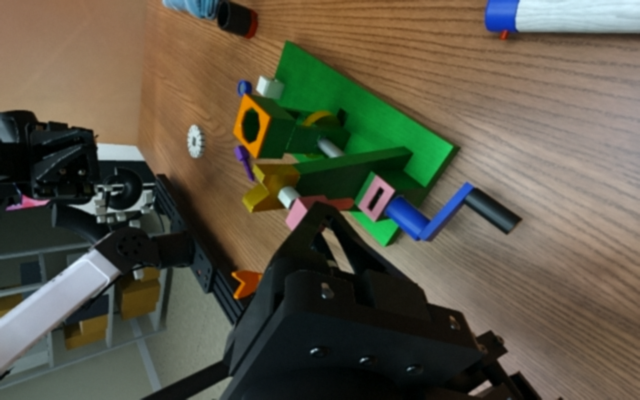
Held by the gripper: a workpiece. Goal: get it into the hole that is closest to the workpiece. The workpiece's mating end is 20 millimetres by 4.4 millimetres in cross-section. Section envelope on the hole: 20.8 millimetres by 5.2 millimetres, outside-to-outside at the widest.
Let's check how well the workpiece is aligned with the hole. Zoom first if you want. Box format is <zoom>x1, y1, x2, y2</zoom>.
<zoom>270, 130, 410, 270</zoom>
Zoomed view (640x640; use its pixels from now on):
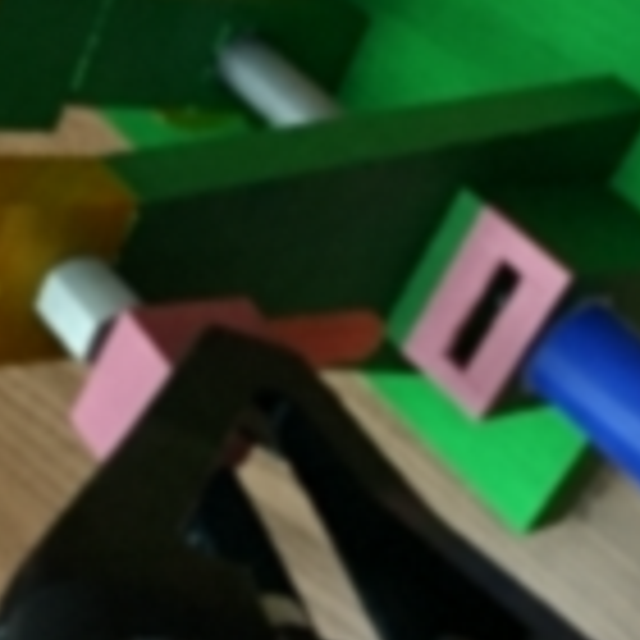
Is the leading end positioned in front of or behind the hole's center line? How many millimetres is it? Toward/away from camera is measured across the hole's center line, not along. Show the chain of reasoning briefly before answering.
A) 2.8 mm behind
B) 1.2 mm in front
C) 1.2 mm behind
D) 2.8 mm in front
Leading end at (355, 367), hole at (480, 315)
Gap along the axis ≈ 37.4 mm
Pushed straight in, it lands at (499, 345)
Its miss has a component of 13.8 px toward the viewer
Scale that way ≈ 4.86 px/mm
Offset = 13.8 / 4.86 = 2.8 mm
So: D
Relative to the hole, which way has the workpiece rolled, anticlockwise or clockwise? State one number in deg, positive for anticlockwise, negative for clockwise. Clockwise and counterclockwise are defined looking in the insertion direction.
-3
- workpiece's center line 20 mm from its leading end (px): (260, 381)
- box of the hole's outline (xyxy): [441, 256, 522, 372]
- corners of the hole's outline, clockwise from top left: (499, 256), (522, 276), (463, 372), (441, 352)
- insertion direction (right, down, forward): [0.71, -0.07, 0.70]
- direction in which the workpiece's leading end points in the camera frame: [0.73, -0.07, 0.68]
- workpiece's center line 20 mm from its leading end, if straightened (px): (263, 381)
